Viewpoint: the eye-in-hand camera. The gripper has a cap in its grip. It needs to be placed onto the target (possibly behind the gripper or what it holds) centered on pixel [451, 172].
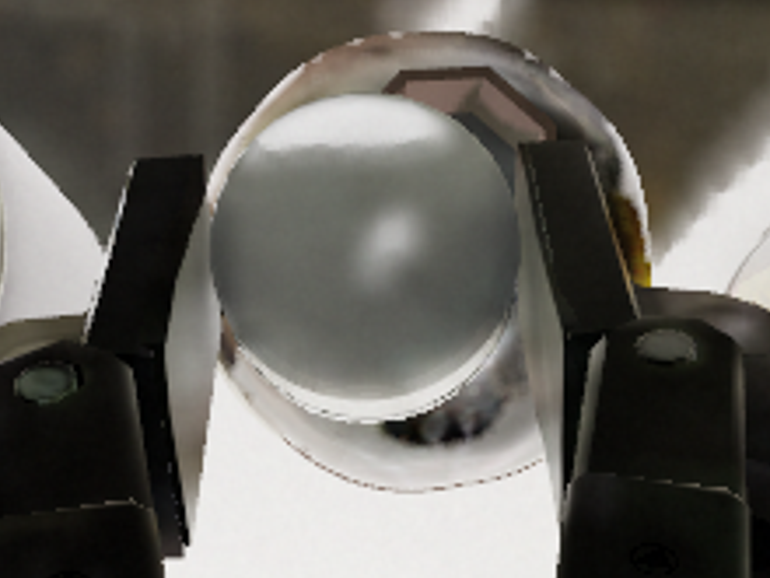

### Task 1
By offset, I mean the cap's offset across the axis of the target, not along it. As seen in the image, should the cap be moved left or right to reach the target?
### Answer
Right

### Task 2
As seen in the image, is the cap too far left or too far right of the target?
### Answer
Too far left

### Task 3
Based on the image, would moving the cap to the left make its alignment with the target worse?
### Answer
Yes

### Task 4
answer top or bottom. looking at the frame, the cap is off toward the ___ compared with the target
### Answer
bottom

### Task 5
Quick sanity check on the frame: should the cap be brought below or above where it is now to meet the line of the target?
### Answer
Above
